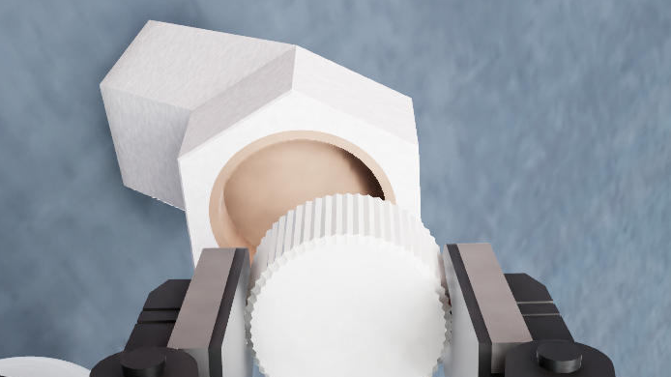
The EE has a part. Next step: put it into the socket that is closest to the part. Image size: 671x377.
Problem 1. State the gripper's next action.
Tilt the part's tail end 5° away from the camera, pivoting on its leading end. Shift the part 0.0083 m left and 0.0114 m away from the camera. Then guide it straight in.
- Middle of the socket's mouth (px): (302, 214)
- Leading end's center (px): (348, 282)
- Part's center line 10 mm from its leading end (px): (348, 315)
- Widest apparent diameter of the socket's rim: 167 px
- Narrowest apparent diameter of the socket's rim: 143 px
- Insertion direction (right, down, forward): [0.00, -0.45, 0.89]
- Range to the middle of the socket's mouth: 20.3 cm
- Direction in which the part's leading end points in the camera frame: [0.00, -0.38, 0.93]
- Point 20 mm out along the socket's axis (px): (299, 271)
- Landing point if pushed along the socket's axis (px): (347, 164)
